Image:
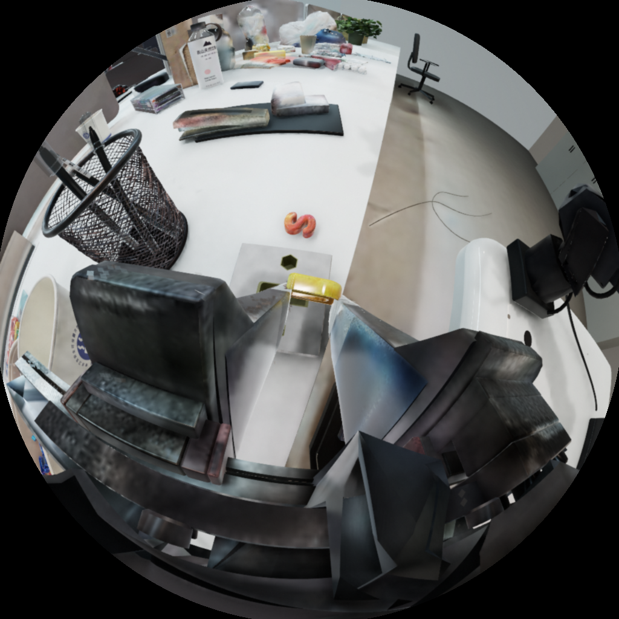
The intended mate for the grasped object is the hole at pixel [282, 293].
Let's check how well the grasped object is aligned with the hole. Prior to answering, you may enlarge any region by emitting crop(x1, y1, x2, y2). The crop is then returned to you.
crop(230, 240, 410, 420)
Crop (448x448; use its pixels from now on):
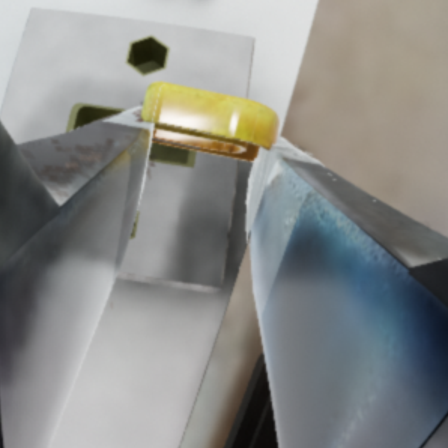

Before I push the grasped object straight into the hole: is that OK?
Not yet. Tilt the grasped object's top 3° left and 9° to the far side, pivoting on its bottom. Move the grasped object 15.0 mm left and 6.3 mm to the far side. Then push it straight in.

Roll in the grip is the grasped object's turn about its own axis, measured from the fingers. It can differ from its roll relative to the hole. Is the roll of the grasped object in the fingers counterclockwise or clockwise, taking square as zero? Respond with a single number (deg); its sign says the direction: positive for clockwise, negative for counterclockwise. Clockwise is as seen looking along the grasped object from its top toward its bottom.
0
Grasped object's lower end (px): (202, 134)
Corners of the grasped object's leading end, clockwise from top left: (148, 105), (262, 128), (256, 163), (141, 140)
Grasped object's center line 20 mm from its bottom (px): (216, 112)
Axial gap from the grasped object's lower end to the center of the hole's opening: 16.2 mm
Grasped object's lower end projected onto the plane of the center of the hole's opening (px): (198, 157)
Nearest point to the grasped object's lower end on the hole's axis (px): (126, 107)
